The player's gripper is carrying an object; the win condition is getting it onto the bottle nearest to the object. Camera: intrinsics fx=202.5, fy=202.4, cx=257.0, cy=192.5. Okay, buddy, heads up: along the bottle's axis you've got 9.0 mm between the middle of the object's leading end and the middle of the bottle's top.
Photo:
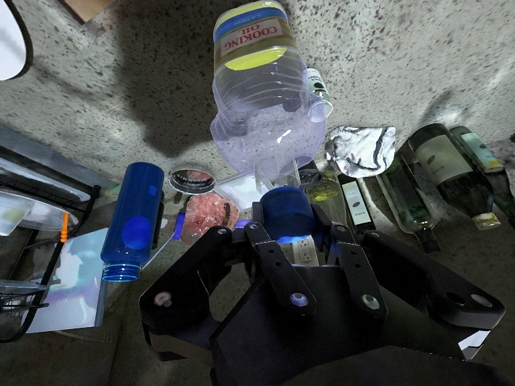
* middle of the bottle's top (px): (278, 186)
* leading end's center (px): (283, 203)
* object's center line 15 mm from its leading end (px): (285, 217)
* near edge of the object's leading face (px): (280, 186)
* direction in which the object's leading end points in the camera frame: [-0.05, -0.74, 0.67]
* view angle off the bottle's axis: 58°
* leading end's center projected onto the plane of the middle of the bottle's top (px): (281, 193)
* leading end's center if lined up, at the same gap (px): (279, 196)
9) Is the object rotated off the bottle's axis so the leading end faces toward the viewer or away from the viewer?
away
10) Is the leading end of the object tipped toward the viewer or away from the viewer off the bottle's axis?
away
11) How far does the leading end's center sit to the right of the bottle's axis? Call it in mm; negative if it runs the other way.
+2.0
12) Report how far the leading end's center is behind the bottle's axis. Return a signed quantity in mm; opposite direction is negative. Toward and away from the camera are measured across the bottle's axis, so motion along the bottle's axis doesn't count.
+12.7
